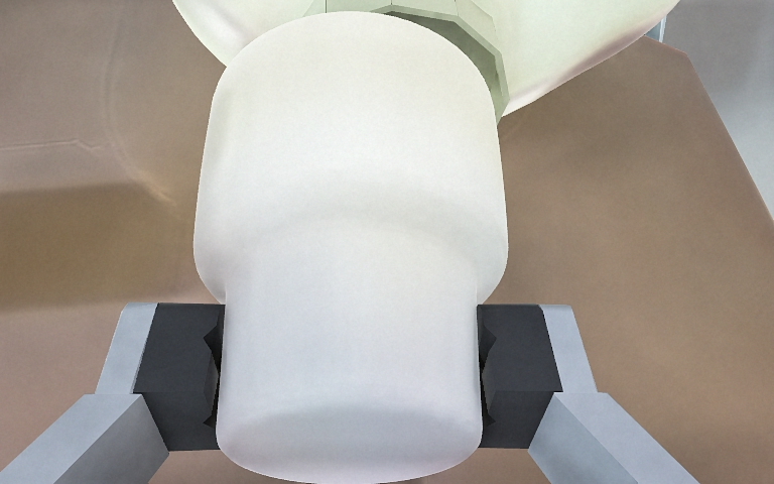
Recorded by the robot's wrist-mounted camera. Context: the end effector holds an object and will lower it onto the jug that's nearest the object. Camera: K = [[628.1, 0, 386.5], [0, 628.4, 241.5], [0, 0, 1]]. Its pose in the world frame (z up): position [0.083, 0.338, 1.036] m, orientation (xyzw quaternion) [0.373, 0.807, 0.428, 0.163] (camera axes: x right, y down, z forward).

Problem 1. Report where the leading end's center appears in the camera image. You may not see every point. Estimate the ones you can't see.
(354, 129)

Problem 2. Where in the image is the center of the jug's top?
(394, 107)

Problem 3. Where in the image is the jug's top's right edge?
(509, 99)

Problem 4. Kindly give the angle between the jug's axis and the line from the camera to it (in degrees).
42 degrees

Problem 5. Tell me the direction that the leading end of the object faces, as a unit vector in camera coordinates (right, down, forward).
[-0.02, -0.81, 0.59]

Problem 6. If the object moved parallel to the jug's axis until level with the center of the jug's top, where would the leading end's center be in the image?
(353, 96)

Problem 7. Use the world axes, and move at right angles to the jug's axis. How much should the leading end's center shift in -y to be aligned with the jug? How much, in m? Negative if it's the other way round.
-0.0092

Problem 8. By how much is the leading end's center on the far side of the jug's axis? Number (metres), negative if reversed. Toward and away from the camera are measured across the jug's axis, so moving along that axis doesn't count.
-0.0038

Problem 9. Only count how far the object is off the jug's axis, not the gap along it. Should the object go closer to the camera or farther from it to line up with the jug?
Farther

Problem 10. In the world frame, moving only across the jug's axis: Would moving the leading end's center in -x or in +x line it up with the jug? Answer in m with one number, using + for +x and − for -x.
-0.0035

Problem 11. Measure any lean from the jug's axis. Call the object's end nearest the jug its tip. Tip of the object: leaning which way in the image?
Right

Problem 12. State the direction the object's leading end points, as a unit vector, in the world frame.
[-0.02, 0.03, -1.00]

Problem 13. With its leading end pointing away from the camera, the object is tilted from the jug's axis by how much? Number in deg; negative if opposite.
0

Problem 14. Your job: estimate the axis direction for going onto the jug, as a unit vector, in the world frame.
[0.00, 0.00, -1.00]
